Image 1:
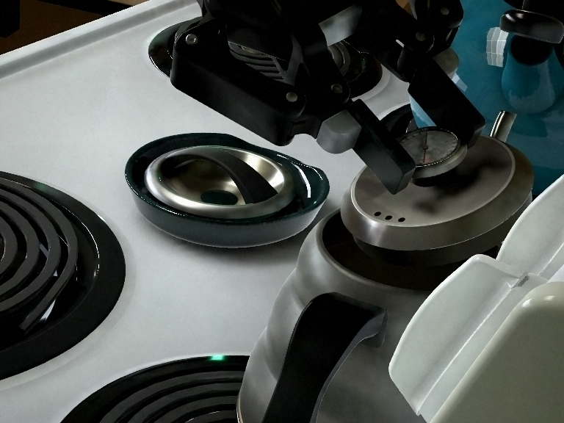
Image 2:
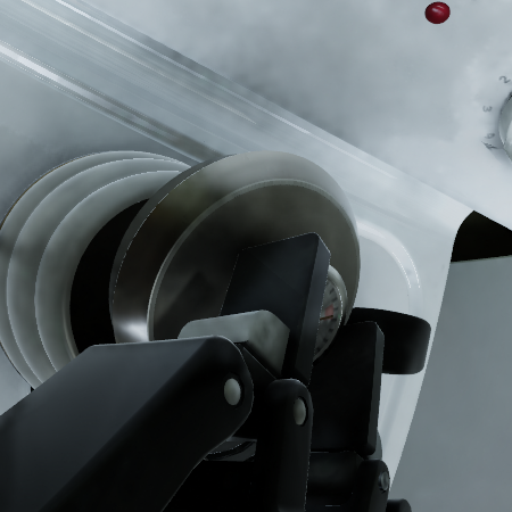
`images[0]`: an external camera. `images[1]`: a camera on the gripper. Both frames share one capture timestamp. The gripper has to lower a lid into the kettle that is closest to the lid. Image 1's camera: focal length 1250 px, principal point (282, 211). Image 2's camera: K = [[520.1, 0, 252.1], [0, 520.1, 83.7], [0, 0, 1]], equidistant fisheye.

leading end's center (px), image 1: (440, 210)
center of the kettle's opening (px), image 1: (410, 244)
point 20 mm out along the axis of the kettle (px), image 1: (417, 204)
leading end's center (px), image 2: (233, 280)
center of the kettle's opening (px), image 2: (188, 308)
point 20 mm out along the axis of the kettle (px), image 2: (210, 313)
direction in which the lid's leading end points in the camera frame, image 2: [-0.55, -0.05, 0.84]
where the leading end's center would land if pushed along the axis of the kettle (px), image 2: (206, 278)
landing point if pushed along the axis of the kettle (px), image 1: (432, 256)

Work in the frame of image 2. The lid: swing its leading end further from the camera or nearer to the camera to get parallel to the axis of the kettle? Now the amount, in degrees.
further, 12 deg

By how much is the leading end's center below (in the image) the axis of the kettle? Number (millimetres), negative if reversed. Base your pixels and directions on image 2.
-11.1

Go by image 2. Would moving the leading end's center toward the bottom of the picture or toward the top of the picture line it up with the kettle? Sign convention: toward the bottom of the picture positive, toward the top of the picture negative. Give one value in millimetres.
11.1

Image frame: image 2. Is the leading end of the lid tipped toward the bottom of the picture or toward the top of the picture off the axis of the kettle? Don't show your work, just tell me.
up

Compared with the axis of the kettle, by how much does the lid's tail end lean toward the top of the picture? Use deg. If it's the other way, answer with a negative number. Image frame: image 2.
-18

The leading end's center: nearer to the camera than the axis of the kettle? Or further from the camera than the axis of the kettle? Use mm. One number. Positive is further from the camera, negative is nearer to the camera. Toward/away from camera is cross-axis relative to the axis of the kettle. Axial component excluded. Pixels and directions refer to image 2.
4.7
